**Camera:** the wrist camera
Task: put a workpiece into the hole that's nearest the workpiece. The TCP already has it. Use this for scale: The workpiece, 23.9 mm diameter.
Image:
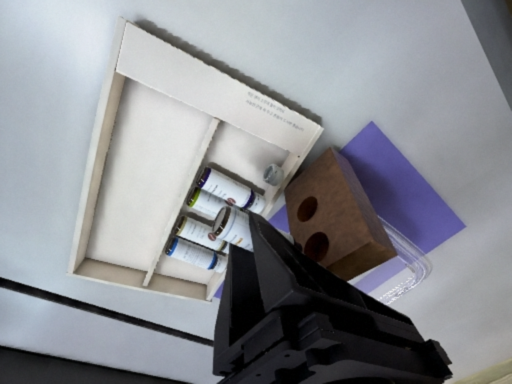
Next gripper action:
Tilt the workpiece's back end 2.9 deg towards the camera, pivoting on its leading end. Move the workpiece 11.6 mm up in the image and 3.1 mm towards the camera. Then push it straight in.
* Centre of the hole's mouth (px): (315, 247)
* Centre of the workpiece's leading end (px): (295, 253)
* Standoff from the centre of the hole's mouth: 14.2 mm
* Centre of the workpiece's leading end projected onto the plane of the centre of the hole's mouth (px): (307, 259)
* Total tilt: 3.1 deg
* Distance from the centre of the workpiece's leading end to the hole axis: 12.0 mm
